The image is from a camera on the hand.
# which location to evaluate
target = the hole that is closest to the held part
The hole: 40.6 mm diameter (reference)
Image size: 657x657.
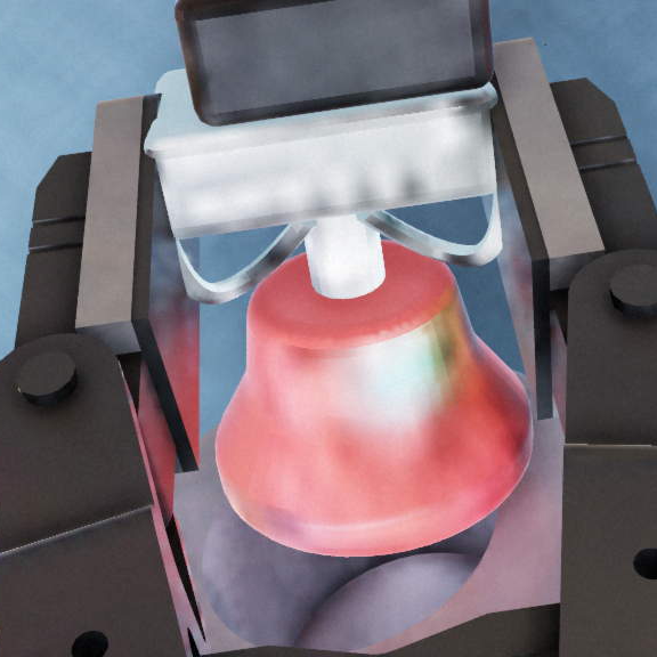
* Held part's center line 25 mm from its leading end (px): (350, 289)
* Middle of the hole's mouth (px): (347, 525)
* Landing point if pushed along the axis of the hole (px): (399, 508)
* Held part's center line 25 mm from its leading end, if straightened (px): (313, 312)
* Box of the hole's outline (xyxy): [202, 414, 497, 656]

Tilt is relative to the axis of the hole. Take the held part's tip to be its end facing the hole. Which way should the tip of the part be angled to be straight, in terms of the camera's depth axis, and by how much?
Away from the camera, 5°
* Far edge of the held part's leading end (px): (337, 381)
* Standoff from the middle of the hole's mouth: 9.4 mm

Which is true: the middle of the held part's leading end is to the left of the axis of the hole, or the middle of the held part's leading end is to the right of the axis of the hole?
Right

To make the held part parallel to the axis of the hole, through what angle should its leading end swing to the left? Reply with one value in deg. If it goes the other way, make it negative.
-12

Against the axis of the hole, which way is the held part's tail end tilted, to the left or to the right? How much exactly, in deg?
Right, 12°
